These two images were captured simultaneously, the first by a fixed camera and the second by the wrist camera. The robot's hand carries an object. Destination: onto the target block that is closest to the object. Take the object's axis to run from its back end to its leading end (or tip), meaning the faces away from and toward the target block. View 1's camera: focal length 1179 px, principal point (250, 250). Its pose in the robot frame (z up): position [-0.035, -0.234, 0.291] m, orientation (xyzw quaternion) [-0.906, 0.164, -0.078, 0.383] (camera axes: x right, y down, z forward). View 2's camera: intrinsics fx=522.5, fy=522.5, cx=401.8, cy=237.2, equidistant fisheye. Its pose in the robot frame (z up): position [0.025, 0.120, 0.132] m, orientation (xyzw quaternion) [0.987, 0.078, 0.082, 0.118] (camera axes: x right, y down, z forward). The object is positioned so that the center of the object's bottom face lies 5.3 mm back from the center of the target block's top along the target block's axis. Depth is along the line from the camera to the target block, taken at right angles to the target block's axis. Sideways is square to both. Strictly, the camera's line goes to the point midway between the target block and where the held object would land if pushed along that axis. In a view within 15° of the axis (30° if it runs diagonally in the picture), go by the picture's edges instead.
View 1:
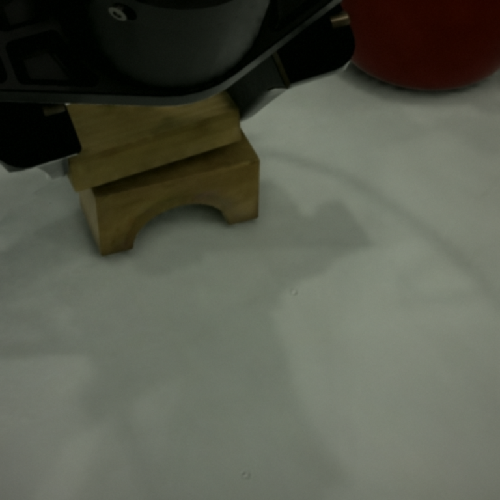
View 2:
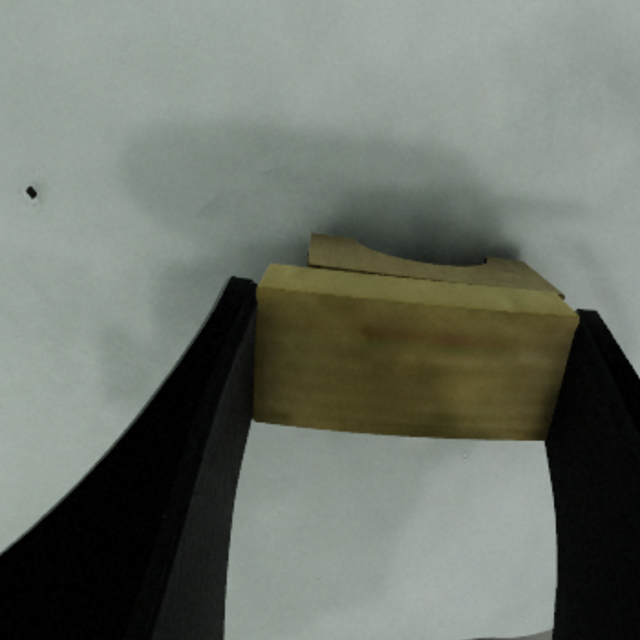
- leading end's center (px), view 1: (145, 142)
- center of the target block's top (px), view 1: (166, 152)
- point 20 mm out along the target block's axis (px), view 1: (164, 106)
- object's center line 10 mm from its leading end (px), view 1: (142, 119)
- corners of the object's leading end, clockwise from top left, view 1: (50, 143), (210, 94), (241, 140), (75, 193)
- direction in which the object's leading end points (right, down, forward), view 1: [0.05, 0.70, 0.71]
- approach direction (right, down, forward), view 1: [-0.02, 0.72, 0.69]
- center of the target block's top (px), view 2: (432, 341)
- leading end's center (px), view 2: (408, 342)
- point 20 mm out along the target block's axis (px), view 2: (453, 386)
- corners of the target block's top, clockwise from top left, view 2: (306, 262), (567, 294), (535, 403), (291, 385)
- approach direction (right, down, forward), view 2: [-0.14, -0.25, 0.96]
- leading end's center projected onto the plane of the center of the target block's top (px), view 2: (404, 332)
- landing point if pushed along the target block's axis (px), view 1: (146, 154)

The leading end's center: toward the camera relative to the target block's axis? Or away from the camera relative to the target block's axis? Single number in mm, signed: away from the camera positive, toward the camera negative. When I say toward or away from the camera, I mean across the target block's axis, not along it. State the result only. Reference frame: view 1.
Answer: 0

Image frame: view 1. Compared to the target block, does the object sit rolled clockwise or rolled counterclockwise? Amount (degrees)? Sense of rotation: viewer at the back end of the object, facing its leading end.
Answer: 2.5° counterclockwise

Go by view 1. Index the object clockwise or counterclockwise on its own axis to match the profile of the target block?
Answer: clockwise

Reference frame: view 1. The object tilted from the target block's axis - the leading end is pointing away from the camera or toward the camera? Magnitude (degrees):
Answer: 1.1° away

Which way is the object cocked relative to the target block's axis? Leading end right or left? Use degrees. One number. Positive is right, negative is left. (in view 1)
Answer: +3.8

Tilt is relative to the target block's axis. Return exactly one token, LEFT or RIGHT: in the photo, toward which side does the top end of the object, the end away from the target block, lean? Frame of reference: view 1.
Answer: LEFT
